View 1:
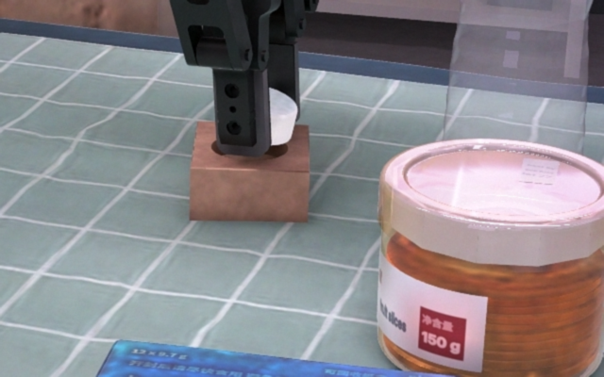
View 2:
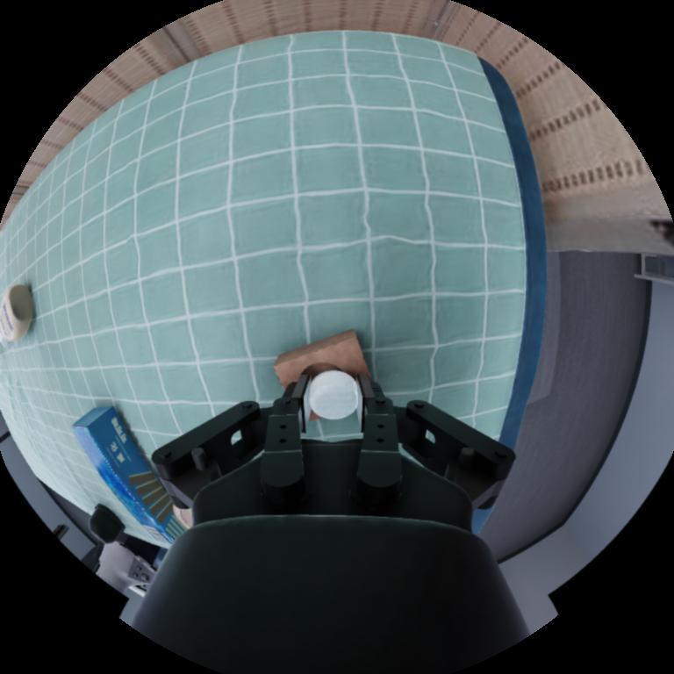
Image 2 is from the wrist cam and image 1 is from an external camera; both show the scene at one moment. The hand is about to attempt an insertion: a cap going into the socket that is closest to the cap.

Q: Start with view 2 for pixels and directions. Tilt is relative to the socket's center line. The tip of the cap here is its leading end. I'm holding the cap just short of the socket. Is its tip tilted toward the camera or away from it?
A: Toward the camera.
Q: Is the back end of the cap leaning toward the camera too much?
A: No
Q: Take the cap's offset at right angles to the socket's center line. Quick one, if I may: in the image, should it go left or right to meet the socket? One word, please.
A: left
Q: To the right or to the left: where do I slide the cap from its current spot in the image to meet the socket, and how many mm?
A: To the left, 7.1 mm
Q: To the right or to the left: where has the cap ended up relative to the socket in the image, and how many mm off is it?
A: To the right, 7.1 mm
